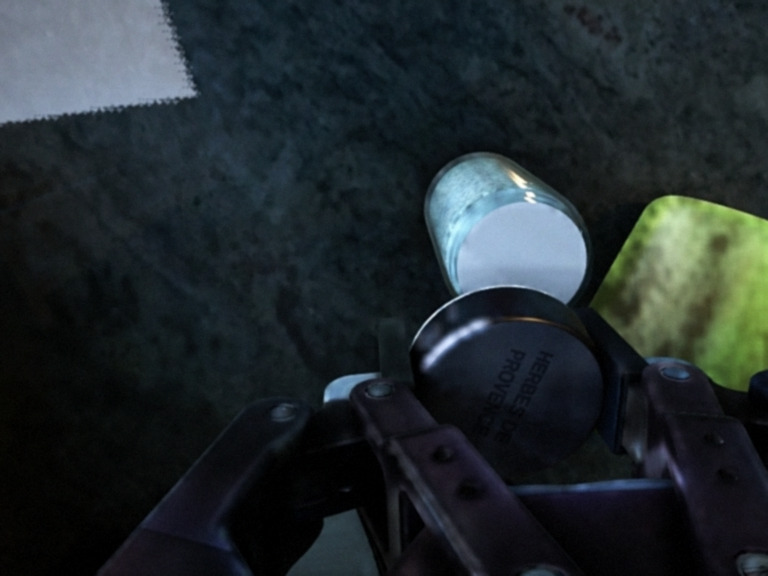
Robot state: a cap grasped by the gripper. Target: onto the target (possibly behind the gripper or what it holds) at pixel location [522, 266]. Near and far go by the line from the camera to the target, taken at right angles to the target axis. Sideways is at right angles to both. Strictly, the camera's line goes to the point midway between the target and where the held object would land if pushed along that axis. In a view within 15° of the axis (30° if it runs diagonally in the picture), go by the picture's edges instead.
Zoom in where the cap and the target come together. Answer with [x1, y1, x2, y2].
[200, 120, 630, 550]
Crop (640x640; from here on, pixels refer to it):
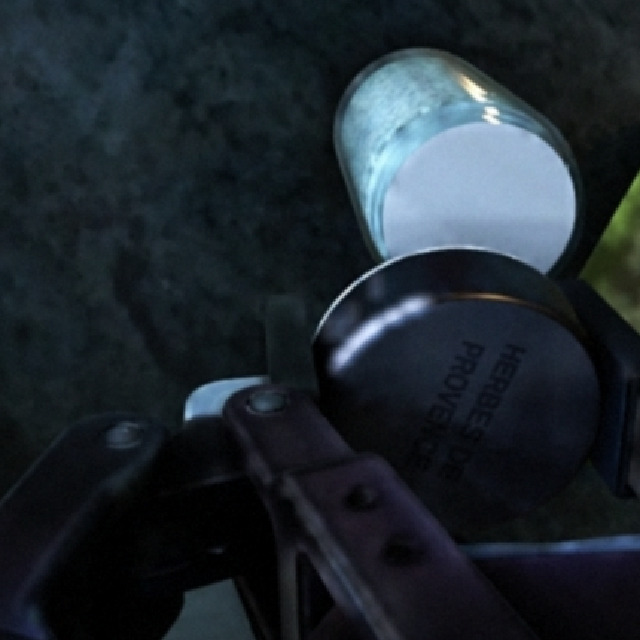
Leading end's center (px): [443, 369]
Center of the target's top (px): [480, 217]
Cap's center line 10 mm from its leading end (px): [455, 404]
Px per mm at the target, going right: 5.4
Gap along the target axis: 31.3 mm
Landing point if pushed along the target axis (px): [413, 298]
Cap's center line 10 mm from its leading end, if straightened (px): [455, 398]

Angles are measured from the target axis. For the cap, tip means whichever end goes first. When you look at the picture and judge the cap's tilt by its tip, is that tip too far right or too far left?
The tip is too far right.

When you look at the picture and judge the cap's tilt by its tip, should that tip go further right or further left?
The tip should go further left.

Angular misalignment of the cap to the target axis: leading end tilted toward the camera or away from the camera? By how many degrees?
Toward, 6 degrees

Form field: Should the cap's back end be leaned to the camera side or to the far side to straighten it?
The back end should be leaned 6° to the camera side.

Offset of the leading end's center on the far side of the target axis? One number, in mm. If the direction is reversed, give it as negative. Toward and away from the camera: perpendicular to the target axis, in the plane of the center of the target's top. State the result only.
7.9

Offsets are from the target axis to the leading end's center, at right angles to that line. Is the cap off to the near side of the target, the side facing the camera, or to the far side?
far
